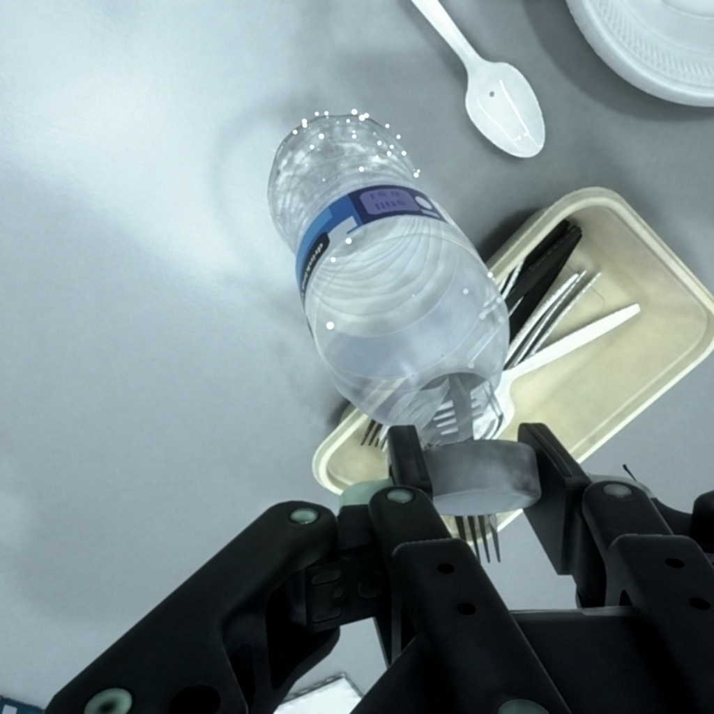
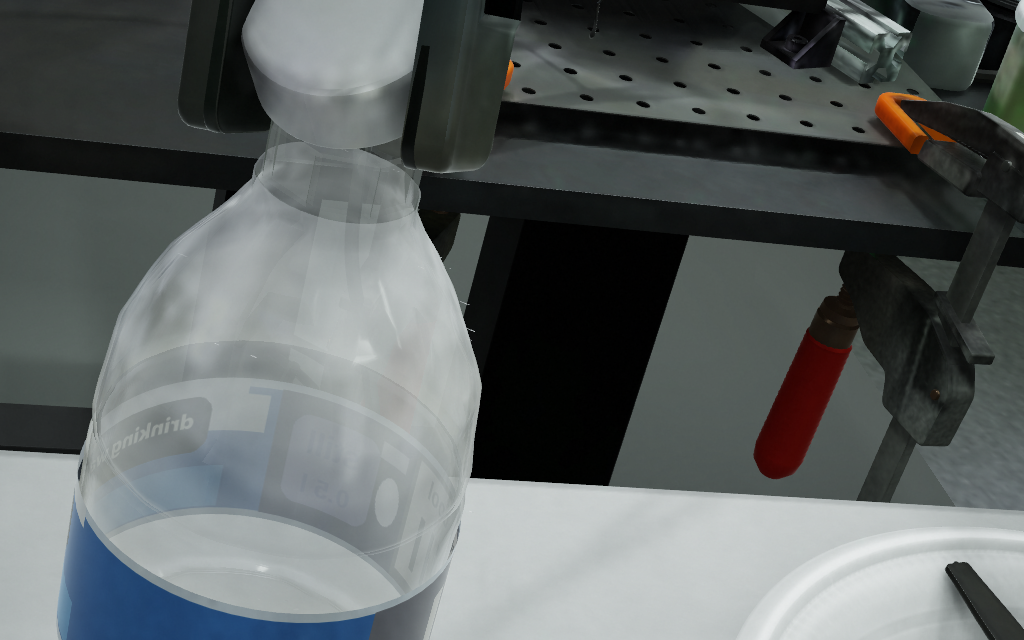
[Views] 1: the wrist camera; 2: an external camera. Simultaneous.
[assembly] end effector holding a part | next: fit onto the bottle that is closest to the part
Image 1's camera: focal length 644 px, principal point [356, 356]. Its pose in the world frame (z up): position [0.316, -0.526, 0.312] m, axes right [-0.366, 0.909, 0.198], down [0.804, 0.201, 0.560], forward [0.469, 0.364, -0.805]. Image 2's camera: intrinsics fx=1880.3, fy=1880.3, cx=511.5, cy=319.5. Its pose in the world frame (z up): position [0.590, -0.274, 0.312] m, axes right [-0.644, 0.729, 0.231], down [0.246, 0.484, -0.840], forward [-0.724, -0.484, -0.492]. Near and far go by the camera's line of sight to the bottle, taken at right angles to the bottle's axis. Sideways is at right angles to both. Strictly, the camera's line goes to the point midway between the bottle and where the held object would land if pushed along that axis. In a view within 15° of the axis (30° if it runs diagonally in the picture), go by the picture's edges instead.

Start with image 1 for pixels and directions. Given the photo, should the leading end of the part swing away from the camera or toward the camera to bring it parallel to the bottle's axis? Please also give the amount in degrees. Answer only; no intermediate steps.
away, 25°
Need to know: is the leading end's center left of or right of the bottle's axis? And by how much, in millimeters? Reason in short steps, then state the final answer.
Leading end at [472, 455], bottle at [462, 431]
Gap along the axis ≈ 8.9 mm
Pushed straight on, it lands at [461, 431]
Its miss has a component of 1.5 px left
Scale that way ≈ 3.91 px/mm
Offset = 1.5 / 3.91 = 0.4 mm
Answer: left, 0.4 mm
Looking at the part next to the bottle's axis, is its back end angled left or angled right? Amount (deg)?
left, 20°
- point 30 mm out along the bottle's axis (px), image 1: [507, 520]
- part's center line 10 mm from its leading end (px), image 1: [477, 496]
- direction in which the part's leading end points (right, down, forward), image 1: [-0.03, -0.91, 0.42]
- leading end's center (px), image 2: [358, 72]
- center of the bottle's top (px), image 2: [349, 128]
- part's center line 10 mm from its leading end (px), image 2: [347, 24]
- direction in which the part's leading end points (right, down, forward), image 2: [0.09, 0.55, 0.83]
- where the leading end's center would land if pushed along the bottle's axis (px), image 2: [346, 127]
